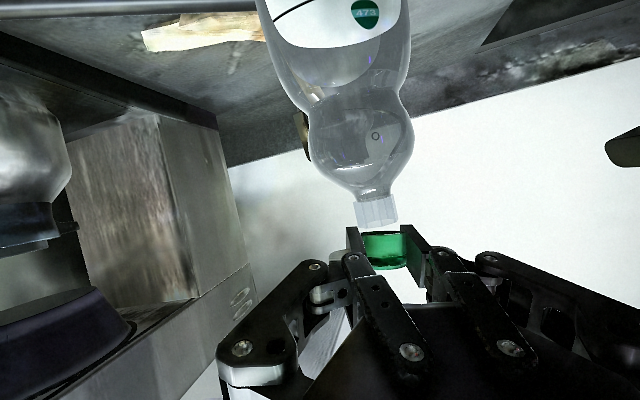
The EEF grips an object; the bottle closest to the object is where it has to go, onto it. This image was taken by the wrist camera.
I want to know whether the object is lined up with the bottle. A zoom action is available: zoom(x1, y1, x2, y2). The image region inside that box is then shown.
zoom(340, 170, 440, 270)
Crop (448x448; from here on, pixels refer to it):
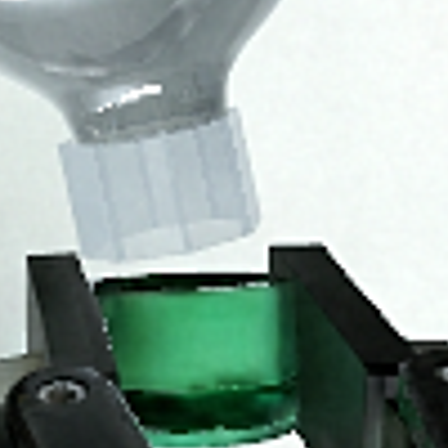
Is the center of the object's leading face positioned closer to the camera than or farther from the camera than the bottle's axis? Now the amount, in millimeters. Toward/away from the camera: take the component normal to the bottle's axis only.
Unclear from this view: probably between 6.0 mm closer and 9.0 mm farther. A closer look or another angle would help.
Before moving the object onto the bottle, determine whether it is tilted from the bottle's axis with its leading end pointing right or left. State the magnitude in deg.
8 deg right
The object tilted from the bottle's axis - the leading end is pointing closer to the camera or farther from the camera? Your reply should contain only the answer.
farther
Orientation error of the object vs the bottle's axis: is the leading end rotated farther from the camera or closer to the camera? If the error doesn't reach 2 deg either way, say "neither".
farther
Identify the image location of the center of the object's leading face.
(178, 280)
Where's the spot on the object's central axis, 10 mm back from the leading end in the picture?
(183, 353)
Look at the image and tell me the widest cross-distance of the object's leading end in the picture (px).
226
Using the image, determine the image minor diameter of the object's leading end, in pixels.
18
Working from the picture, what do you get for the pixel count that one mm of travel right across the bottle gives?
7.4
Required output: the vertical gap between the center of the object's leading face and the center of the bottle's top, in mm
5.5
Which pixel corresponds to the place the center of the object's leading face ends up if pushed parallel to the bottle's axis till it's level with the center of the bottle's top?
(170, 241)
